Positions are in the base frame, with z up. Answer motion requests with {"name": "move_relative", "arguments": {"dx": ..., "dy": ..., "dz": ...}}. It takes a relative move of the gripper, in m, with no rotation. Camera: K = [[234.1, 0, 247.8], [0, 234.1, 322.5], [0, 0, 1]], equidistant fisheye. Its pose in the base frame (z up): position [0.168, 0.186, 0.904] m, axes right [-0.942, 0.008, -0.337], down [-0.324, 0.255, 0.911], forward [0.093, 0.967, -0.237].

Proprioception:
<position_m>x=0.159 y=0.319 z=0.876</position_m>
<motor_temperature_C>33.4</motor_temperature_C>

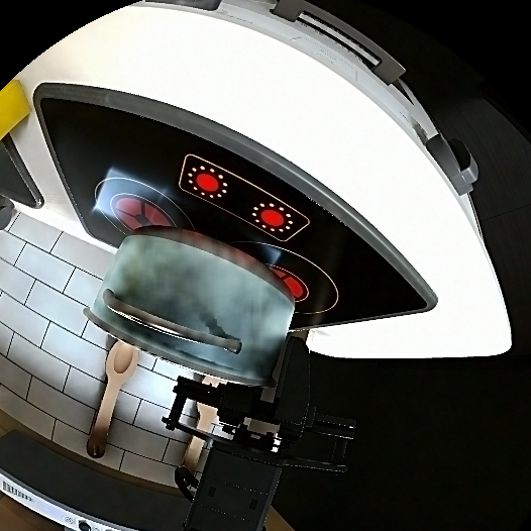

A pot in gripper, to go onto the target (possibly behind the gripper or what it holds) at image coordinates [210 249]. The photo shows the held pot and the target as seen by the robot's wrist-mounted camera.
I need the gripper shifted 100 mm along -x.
{"name": "move_relative", "arguments": {"dx": -0.100, "dy": 0.000, "dz": 0.000}}
